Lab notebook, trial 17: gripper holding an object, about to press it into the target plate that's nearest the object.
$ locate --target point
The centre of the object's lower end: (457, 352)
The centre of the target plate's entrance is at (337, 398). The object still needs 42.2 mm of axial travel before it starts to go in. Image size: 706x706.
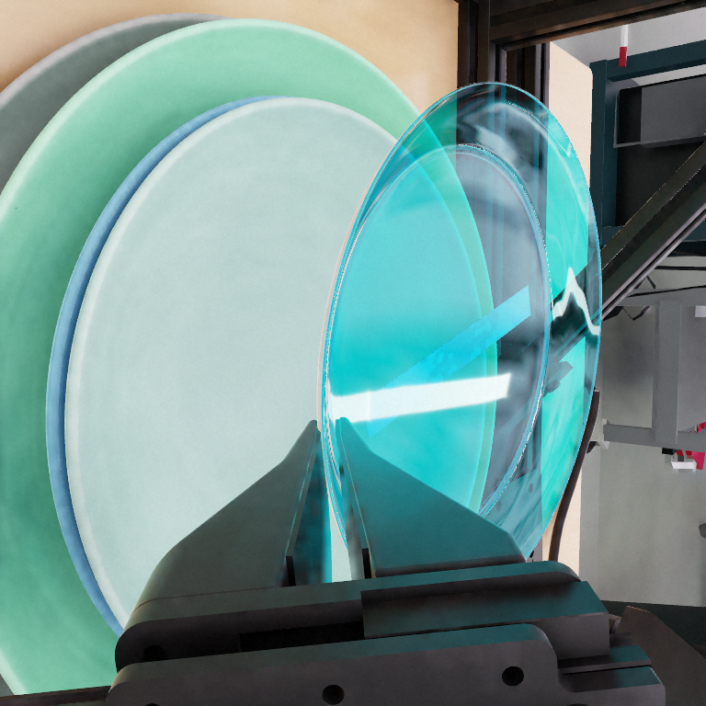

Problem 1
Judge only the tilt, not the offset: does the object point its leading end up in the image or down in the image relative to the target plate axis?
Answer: Up
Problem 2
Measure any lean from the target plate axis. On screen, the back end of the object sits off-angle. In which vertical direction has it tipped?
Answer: Down
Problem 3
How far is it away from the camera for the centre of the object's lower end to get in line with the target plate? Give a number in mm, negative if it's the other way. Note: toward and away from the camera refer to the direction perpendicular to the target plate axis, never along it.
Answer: -6.4
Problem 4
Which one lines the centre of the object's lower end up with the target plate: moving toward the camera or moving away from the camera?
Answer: Toward
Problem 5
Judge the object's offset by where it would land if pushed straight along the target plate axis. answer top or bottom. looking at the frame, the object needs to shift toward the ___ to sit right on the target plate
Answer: bottom
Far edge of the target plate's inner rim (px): (477, 402)
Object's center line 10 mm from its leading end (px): (485, 356)
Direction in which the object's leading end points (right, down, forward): [-0.77, -0.12, 0.63]
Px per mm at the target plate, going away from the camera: 1.9
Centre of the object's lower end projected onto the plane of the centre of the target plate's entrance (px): (353, 347)
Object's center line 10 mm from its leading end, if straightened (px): (486, 354)
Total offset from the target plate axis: 18.8 mm
